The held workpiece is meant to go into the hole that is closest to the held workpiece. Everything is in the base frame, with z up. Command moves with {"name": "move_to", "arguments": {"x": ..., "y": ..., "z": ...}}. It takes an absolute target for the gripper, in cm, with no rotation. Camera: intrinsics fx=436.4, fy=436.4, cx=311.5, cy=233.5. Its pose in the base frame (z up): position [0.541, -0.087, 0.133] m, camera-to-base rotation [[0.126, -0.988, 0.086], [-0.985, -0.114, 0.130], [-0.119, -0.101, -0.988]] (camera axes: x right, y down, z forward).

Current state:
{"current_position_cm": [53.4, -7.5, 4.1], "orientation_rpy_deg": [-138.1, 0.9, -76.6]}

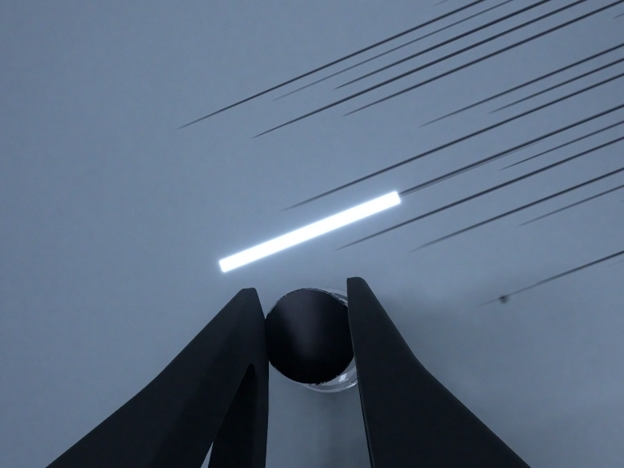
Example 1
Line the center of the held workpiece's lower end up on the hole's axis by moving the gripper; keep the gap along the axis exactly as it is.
{"name": "move_to", "arguments": {"x": 52.8, "y": -7.6, "z": 4.1}}
